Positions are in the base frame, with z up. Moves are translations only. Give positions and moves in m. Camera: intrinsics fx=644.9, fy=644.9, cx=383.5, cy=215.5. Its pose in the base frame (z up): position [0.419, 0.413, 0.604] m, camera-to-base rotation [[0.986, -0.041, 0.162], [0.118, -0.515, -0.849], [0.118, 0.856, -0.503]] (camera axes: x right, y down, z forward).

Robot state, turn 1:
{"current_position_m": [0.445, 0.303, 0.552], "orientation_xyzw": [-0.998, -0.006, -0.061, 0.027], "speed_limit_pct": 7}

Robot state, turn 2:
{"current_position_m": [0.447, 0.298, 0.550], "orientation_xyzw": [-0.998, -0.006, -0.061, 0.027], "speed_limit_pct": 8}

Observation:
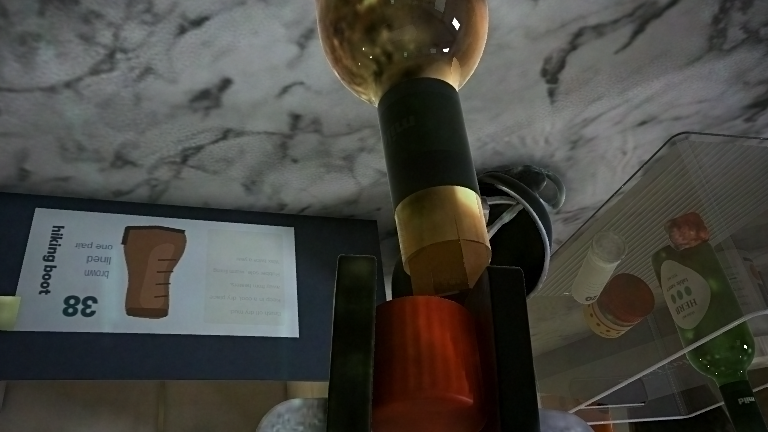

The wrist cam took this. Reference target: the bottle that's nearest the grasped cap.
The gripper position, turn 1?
[0.445, 0.303, 0.552]
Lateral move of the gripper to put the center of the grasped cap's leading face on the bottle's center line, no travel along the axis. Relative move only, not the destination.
[0.011, -0.007, 0.000]
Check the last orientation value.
[-0.998, -0.006, -0.061, 0.027]
